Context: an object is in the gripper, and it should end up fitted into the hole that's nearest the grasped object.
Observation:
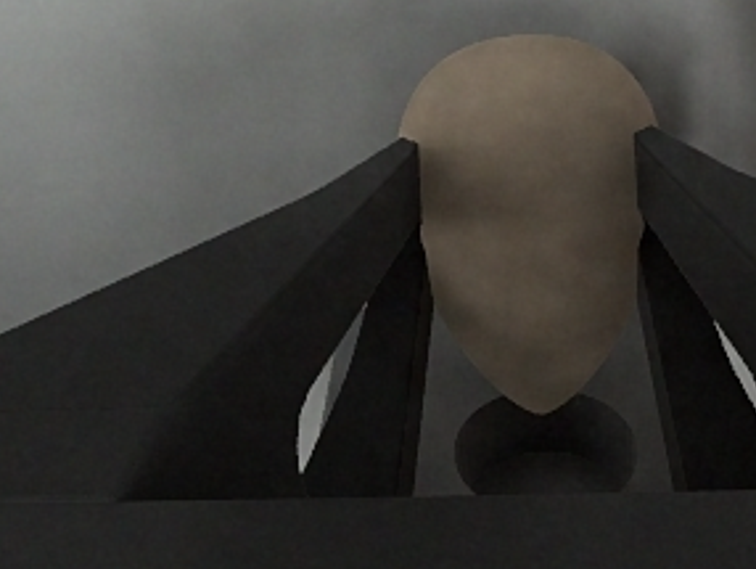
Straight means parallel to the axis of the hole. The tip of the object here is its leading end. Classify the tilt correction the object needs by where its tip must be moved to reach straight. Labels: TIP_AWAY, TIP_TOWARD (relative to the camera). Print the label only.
TIP_AWAY
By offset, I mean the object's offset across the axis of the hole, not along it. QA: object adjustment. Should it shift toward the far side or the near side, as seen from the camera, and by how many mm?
Near side, 5.5 mm
